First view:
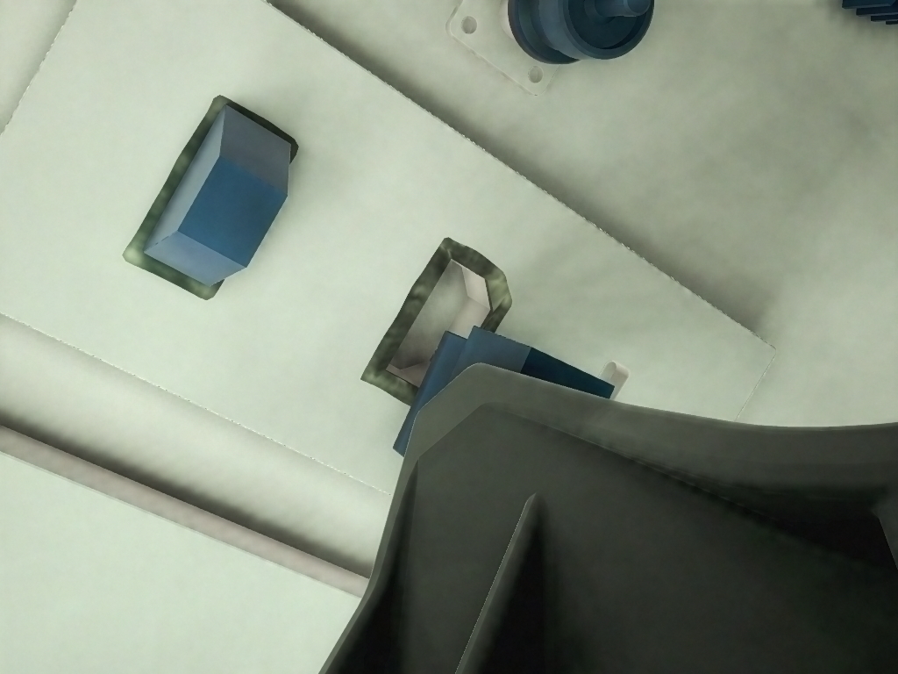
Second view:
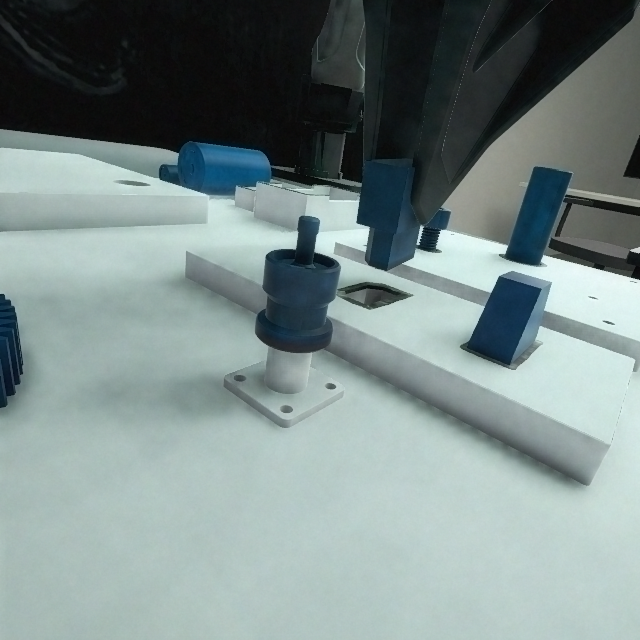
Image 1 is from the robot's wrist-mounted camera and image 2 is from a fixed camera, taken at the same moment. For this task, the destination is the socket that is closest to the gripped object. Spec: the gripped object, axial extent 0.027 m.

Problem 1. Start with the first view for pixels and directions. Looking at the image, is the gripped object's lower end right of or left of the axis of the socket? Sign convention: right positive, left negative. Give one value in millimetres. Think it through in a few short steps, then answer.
Leading end at (446, 400), socket at (445, 330)
Gap along the axis ≈ 8.5 mm
Pushed straight in, it lands at (426, 382)
Its miss has a component of 20.0 px left
Scale that way ≈ 6.59 px/mm
Offset = 20.0 / 6.59 = 3.0 mm
Final answer: -3.0
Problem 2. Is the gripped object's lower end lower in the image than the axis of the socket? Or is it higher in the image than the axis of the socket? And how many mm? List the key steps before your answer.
Leading end at (446, 400), socket at (445, 330)
Gap along the axis ≈ 8.5 mm
Pushed straight in, it lands at (426, 382)
Its miss has a component of 49.9 px down in the image
Scale that way ≈ 6.66 px/mm
Offset = 49.9 / 6.66 = 7.5 mm
Final answer: 7.5 mm lower
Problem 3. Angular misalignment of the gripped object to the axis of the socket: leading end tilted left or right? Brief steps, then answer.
Leading end at (446, 400)
10 mm back along its center line: (475, 417)
If it were straight, that would be at (472, 425)
The difference has a component of 2.8 px right
At about 7.37 px/mm, that's 2.8 / 7.37 = 0.4 mm
Its rear end leans asin(0.4 / 10) = 2° that way, so its leading end points left
Final answer: Left
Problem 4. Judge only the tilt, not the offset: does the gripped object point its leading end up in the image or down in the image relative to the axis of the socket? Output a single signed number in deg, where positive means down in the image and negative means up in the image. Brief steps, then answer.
Leading end at (446, 400)
10 mm back along its center line: (475, 417)
If it were straight, that would be at (472, 425)
The difference has a component of 6.6 px up in the image
At about 7.39 px/mm, that's 6.6 / 7.39 = 0.9 mm
Its rear end leans asin(0.9 / 10) = 5° that way, so its leading end points down in the image
Final answer: 5
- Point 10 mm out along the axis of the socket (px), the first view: (471, 348)
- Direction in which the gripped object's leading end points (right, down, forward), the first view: [-0.38, -0.16, 0.91]
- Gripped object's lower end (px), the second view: (387, 259)
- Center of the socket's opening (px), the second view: (370, 293)
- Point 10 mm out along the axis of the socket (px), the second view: (378, 259)
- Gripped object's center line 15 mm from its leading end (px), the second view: (396, 207)
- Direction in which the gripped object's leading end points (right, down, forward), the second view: [-0.10, 0.88, 0.46]
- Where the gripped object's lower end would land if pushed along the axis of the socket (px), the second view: (381, 287)
